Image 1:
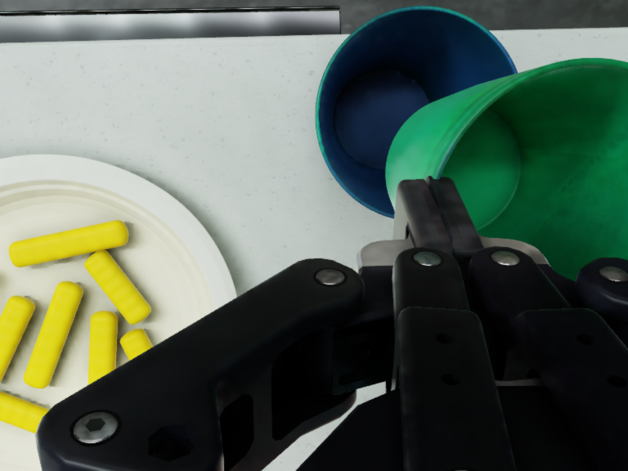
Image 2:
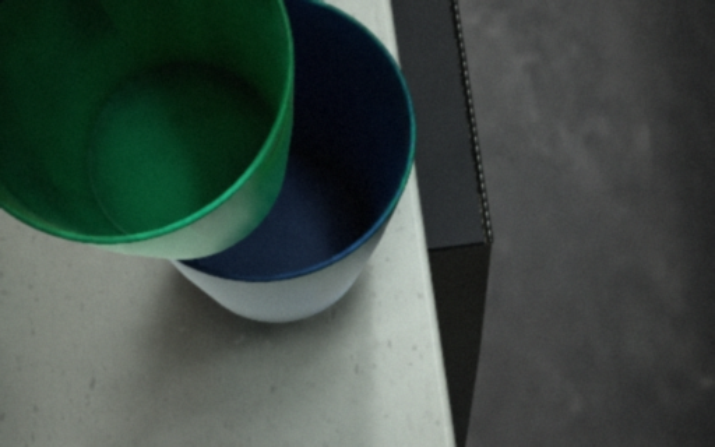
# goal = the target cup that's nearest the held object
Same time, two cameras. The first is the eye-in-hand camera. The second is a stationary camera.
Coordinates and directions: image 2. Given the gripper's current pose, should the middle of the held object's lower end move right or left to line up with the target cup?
Right
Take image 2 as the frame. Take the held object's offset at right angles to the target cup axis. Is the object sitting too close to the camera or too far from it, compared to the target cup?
Too close
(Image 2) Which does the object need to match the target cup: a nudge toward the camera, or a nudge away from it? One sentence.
It needs a nudge away from the camera.
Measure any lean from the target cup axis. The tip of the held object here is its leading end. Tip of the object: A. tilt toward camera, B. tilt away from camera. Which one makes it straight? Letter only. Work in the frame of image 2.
A
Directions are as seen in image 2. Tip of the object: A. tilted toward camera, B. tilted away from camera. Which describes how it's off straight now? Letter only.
B
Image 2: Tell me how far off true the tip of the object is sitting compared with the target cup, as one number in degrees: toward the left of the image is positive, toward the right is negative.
-6.7°
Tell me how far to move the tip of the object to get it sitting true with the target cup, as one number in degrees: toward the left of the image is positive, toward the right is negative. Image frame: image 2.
6.7°
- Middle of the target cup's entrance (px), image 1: (421, 116)
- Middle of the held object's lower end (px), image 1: (454, 169)
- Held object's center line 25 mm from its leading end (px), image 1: (482, 181)
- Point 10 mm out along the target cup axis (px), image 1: (428, 115)
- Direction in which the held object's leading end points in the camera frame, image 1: [-0.17, -0.25, 0.95]
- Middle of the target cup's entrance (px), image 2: (260, 132)
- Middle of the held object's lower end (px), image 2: (184, 158)
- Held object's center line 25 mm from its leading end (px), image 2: (165, 133)
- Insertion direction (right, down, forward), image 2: [0.02, 0.32, 0.95]
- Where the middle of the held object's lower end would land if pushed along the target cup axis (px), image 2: (188, 175)
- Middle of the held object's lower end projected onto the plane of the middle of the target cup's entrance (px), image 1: (445, 167)
